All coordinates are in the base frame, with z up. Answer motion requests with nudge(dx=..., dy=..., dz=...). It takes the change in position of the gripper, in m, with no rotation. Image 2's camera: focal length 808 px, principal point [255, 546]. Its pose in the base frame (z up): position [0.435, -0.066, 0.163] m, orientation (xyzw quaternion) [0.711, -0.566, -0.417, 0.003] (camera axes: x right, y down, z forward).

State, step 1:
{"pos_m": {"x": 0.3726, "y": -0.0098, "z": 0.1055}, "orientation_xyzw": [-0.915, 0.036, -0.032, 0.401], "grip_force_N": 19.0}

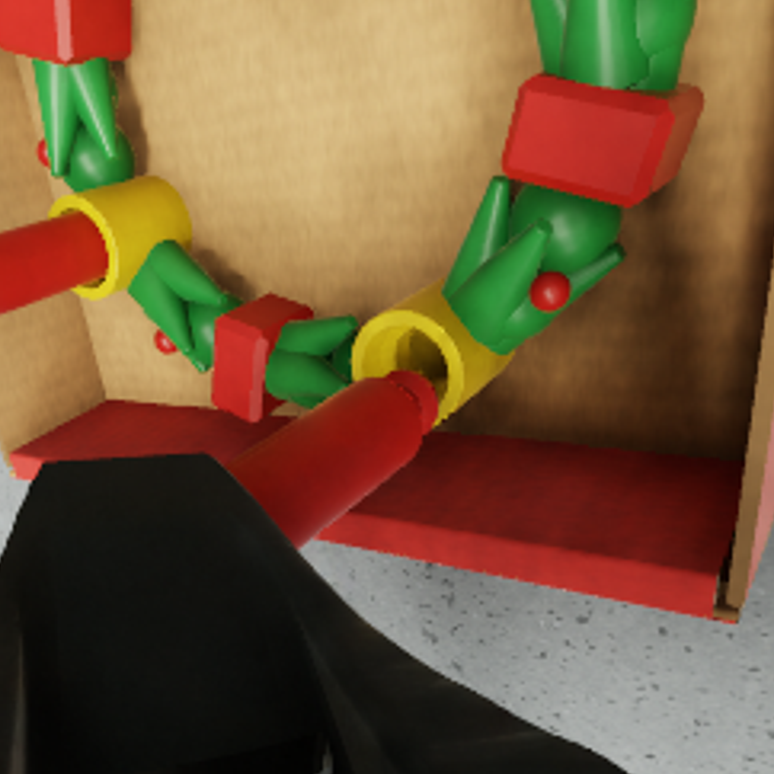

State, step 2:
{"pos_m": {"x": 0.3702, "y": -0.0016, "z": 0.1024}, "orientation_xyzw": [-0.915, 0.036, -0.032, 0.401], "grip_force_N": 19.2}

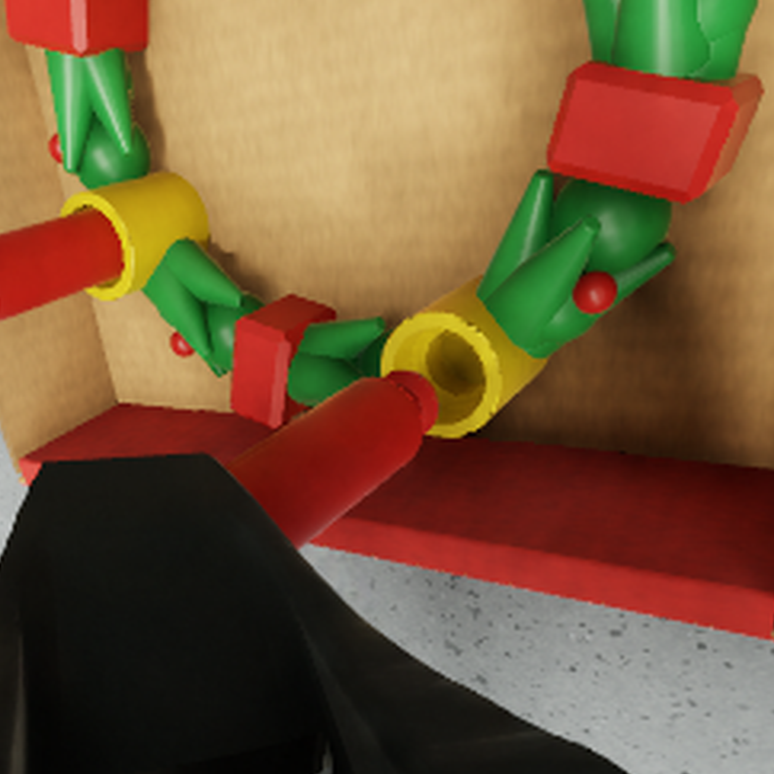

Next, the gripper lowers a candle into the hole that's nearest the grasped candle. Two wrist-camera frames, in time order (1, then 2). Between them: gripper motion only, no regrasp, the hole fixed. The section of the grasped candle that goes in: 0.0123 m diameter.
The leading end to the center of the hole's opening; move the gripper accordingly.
nudge(dx=-0.0001, dy=0.0005, dz=-0.0115)
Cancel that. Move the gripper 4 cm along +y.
nudge(dx=0.0000, dy=0.0400, dz=0.0000)
